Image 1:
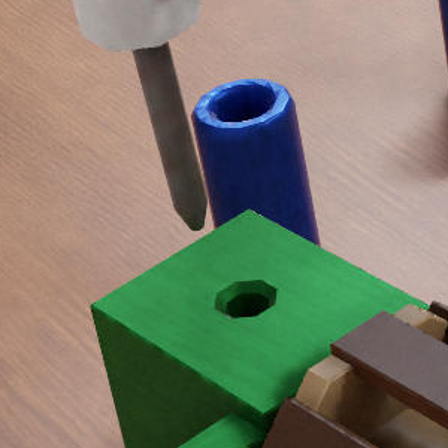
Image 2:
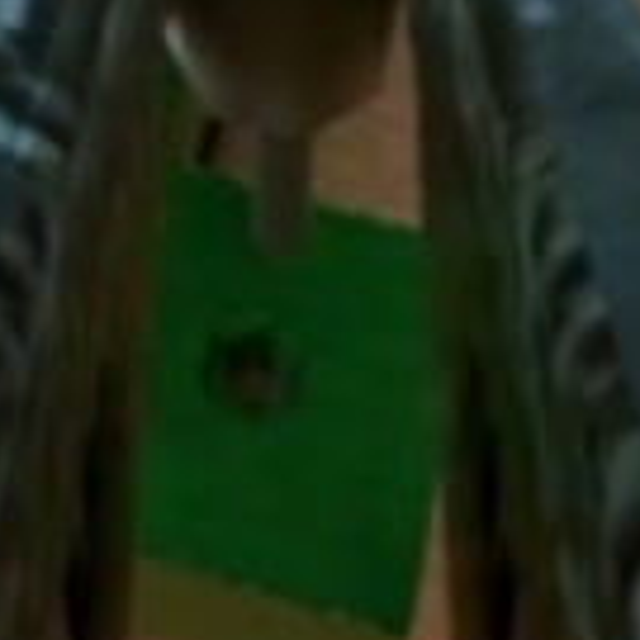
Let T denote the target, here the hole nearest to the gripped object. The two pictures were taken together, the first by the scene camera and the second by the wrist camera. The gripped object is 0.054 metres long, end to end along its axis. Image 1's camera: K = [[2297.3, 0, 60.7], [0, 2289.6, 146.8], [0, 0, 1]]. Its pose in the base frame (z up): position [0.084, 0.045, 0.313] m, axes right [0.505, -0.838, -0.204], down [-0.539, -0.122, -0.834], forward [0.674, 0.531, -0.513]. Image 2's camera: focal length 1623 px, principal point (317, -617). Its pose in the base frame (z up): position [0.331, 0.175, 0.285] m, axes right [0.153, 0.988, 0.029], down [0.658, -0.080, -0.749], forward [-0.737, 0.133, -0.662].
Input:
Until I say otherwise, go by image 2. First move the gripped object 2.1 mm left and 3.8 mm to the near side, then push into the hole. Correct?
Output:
No. Tilt the gripped object's upper end 3 deg to the near side, pivoting on its lower end. Then make that move, and slide it straight in.
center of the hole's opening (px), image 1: (245, 299)
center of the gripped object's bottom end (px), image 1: (197, 228)
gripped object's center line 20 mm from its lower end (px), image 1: (164, 100)
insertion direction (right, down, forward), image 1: [0.20, 0.83, 0.51]
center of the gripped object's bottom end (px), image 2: (281, 253)
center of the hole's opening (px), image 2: (251, 368)
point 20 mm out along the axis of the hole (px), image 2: (252, 272)
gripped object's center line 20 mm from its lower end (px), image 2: (283, 122)
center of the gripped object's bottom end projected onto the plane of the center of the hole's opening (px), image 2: (279, 316)
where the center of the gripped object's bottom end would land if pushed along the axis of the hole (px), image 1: (215, 311)
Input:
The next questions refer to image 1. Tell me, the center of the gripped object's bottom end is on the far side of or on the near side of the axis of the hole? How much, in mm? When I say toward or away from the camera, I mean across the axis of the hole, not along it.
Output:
1.3 mm to the near side
